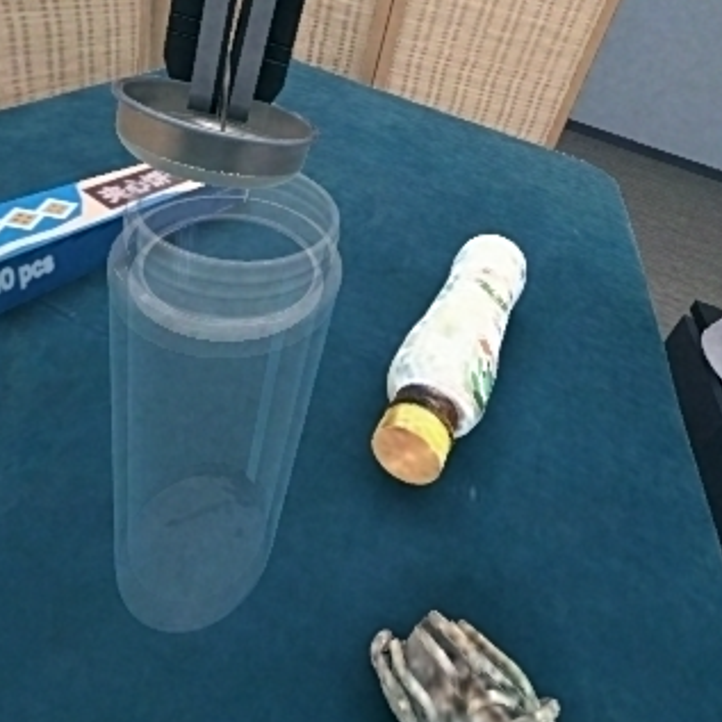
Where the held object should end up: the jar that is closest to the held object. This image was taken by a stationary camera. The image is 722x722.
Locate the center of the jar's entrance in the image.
(241,201)

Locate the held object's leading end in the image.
(212,160)

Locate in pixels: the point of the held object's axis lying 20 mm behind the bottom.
(228,89)

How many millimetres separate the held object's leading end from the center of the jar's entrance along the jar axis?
13 mm

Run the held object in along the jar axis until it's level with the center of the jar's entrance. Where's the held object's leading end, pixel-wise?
(209,199)

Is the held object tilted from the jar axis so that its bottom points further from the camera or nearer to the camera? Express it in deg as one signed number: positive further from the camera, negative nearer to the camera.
-10

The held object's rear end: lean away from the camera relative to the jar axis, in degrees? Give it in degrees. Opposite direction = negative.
+10

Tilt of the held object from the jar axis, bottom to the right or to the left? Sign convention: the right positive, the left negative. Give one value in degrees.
-6
